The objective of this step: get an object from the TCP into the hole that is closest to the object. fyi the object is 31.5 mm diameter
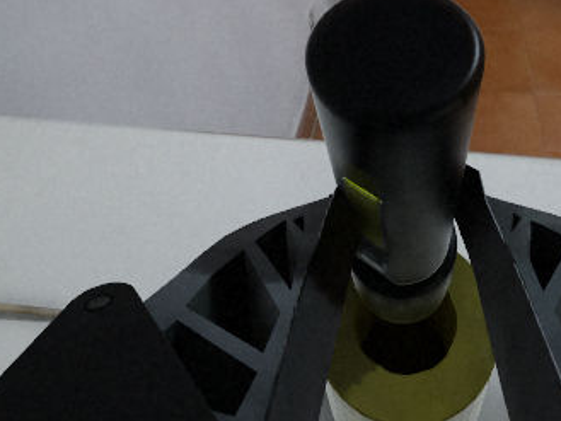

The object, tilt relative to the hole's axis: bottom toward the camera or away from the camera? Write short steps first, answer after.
If it were straight, the object would be seen about 27° from end-on
It's seen about 15° from end-on
Its back end leans 27 - 15 = 12° toward the camera, so its bottom points away from the camera
Answer: Away

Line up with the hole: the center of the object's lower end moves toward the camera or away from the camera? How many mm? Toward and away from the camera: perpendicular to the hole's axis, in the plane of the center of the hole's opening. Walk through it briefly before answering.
Bottom at [401, 273], hole at [404, 316]
Gap along the axis ≈ 5.9 mm
Pushed straight in, it lands at [401, 281]
Its miss has a component of 34.5 px away from the camera
Scale that way ≈ 3.08 px/mm
Offset = 34.5 / 3.08 = 11.2 mm
Answer: 11.2 mm toward

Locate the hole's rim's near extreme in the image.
[403, 375]

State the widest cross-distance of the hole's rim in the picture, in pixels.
110

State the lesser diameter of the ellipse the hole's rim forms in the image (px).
102

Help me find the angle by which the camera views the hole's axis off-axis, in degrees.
23

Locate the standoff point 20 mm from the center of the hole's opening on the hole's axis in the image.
[404, 286]

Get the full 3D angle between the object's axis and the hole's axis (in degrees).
12
